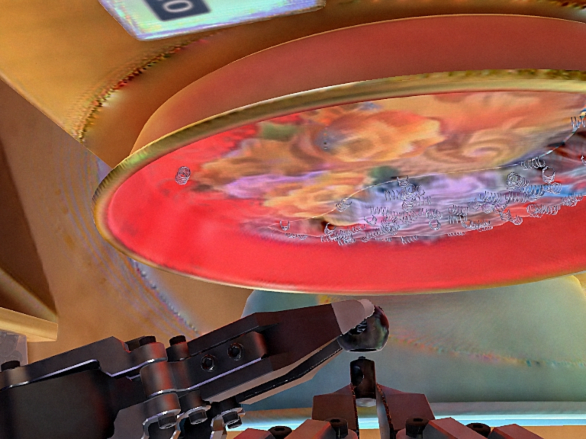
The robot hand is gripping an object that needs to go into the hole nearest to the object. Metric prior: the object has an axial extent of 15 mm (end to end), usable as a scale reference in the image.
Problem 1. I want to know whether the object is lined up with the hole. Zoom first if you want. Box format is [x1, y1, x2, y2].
[310, 330, 410, 430]
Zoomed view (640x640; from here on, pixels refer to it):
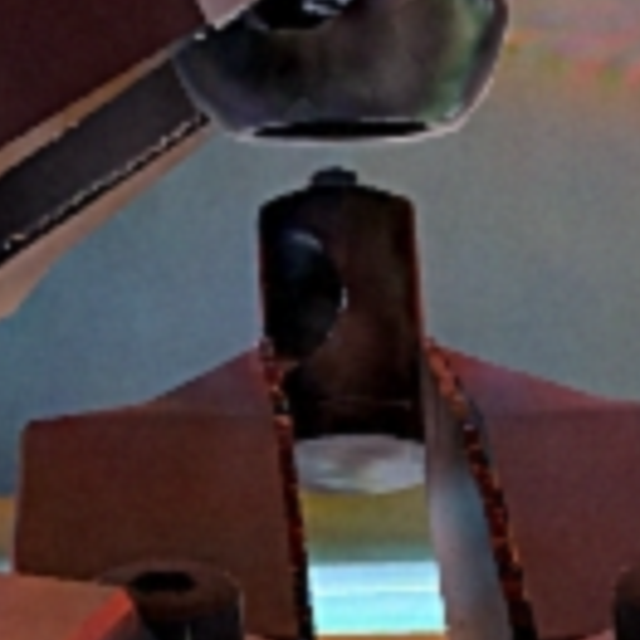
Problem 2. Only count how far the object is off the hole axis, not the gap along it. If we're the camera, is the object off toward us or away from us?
away from us
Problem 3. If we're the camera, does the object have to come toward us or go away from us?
toward us
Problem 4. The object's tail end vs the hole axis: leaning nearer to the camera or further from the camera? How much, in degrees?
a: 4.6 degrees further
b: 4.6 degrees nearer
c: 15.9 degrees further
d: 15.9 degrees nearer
d
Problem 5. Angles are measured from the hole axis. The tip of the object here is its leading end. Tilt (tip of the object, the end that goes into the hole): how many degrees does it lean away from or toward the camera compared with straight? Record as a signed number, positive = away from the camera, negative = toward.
15.9°
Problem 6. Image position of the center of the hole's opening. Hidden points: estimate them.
(341,130)
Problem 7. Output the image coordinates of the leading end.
(333,176)
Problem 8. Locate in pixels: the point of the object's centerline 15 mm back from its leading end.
(349,459)
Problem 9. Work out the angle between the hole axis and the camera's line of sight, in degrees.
83.6 degrees
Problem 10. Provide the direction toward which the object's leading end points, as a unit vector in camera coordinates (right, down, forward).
[0.00, -0.84, 0.55]
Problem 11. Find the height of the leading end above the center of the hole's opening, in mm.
2.0 mm
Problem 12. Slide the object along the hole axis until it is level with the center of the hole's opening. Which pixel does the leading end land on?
(331,138)
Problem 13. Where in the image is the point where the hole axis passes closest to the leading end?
(343,169)
